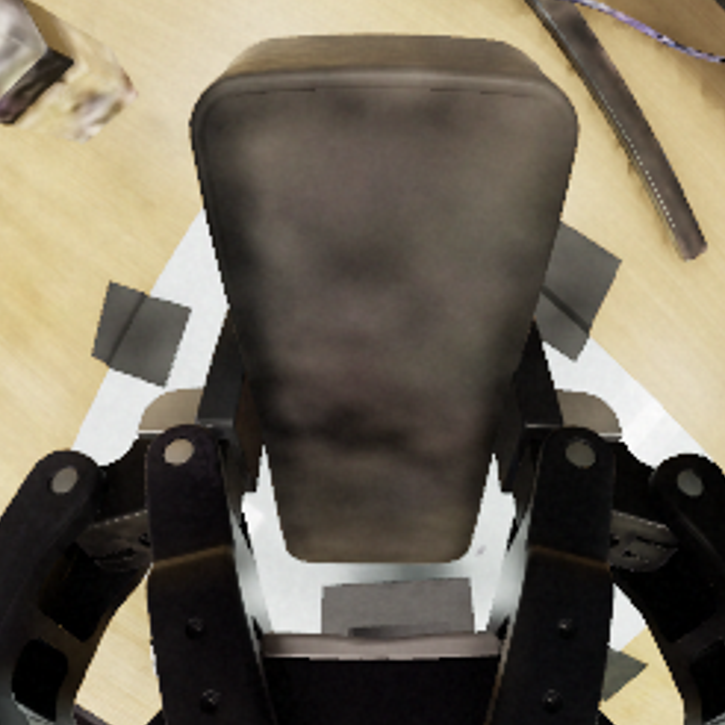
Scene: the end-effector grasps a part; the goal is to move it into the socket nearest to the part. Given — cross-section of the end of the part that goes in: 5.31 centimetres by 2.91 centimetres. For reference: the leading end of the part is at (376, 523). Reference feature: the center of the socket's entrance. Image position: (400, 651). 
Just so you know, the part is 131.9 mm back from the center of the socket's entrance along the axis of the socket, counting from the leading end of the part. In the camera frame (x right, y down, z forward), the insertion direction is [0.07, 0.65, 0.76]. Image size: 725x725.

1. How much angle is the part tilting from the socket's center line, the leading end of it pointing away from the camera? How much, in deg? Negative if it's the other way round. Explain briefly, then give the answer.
If it were straight, the part would be seen about 31° from end-on
It's seen about 30° from end-on
Its tail end leans 31 - 30 = 1° toward the camera, so its leading end points away from the camera
Answer: 1
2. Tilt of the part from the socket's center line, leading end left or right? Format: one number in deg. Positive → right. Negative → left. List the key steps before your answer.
Leading end at (376, 523)
50 mm back along its center line: (378, 411)
If it were straight, that would be at (358, 409)
The difference has a component of 19.3 px right
At about 4.41 px/mm, that's 19.3 / 4.41 = 4.4 mm
Its tail end leans asin(4.4 / 50) = 5° that way, so its leading end points left
Answer: -5
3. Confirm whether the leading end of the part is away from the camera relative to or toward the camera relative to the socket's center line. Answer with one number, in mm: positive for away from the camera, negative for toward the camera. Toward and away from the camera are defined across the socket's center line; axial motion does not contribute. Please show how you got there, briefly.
Leading end at (376, 523), socket at (400, 651)
Gap along the axis ≈ 131.9 mm
Pushed straight in, it lands at (399, 653)
Its miss has a component of 1.5 px toward the camera
Scale that way ≈ 1.81 px/mm
Offset = 1.5 / 1.81 = 0.8 mm
Answer: -0.8
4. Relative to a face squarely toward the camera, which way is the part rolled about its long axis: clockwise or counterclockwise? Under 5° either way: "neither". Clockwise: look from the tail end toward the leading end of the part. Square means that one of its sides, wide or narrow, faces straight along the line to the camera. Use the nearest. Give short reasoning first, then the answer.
Across its leading end, its midline runs from (303, 522) to (450, 523)
Square to the camera, that would run from (303, 522) to (450, 523)
So it's rolled about 0°
Answer: neither
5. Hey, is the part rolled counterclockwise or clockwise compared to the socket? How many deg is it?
Clockwise, 1°
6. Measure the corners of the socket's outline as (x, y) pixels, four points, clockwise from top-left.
(348, 627), (450, 621), (455, 676), (348, 681)
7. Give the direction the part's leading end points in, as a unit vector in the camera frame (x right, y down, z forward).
[-0.02, 0.64, 0.77]
